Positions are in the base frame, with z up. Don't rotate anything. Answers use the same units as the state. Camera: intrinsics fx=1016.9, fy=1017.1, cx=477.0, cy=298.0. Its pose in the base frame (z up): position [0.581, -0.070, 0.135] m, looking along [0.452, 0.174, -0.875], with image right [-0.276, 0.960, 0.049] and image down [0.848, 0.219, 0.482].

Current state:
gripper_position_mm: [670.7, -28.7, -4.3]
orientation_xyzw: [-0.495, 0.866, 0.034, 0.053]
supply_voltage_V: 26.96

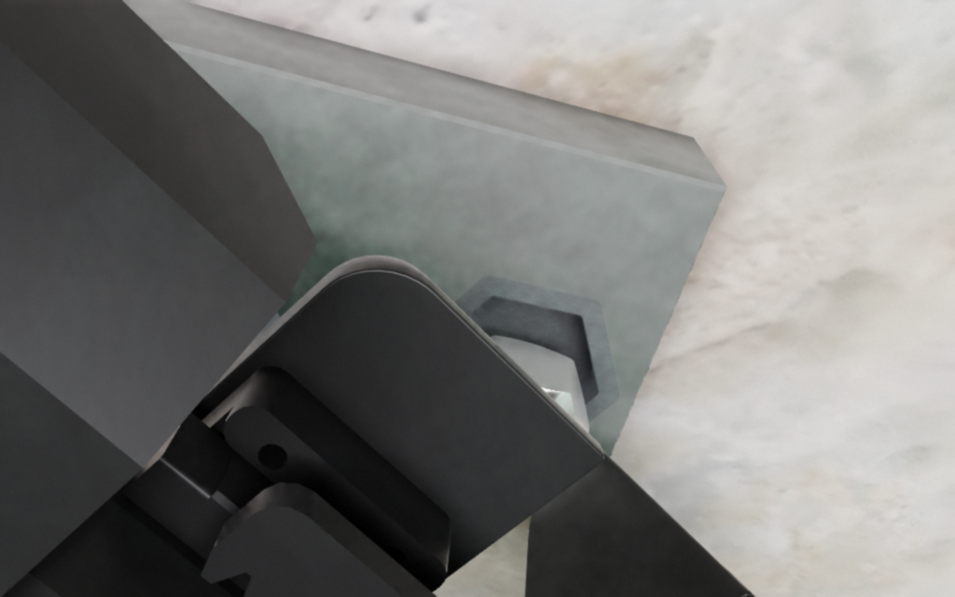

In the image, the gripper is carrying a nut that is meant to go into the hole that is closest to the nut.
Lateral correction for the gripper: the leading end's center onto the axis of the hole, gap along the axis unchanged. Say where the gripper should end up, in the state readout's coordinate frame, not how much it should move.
[668.3, -29.3, -4.3]
